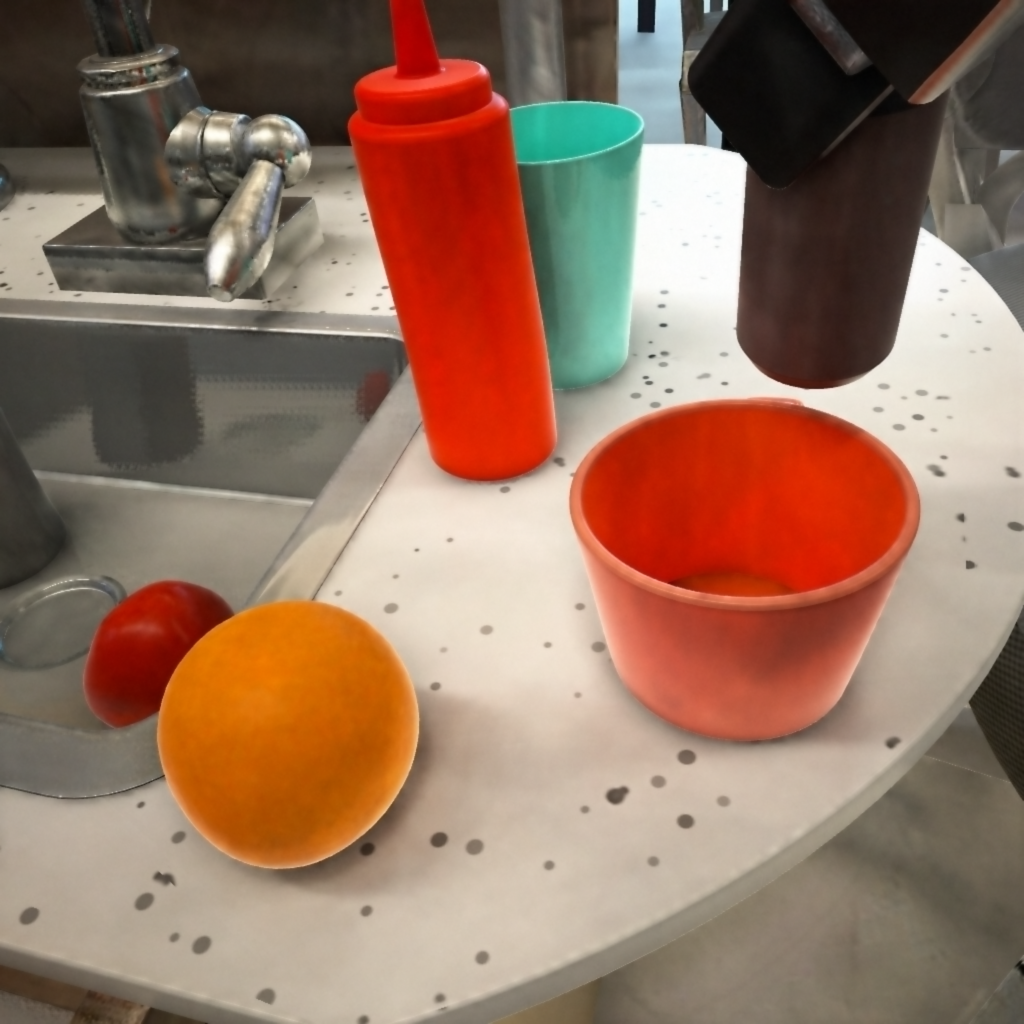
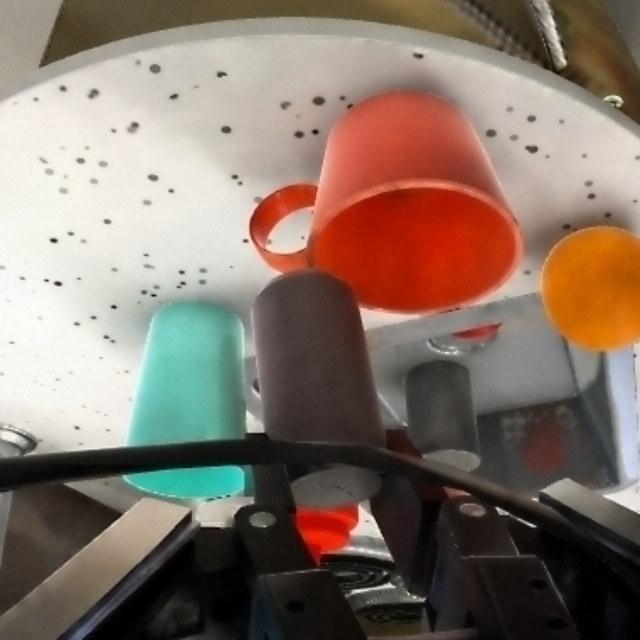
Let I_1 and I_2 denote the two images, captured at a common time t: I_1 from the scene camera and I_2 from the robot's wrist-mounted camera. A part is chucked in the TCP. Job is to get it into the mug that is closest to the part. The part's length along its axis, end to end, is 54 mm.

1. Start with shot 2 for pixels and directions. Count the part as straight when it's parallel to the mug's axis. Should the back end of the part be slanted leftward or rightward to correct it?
It should be slanted leftward.
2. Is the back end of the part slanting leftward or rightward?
It slants rightward.
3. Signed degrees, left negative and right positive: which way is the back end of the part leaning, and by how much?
+8.2°
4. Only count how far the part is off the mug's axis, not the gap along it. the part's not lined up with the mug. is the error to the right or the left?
to the left
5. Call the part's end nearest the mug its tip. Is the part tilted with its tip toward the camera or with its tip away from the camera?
It's tilted 3.7° with its tip away from the camera.
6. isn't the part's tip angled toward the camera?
no
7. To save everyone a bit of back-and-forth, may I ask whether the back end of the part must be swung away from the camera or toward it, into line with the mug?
Away
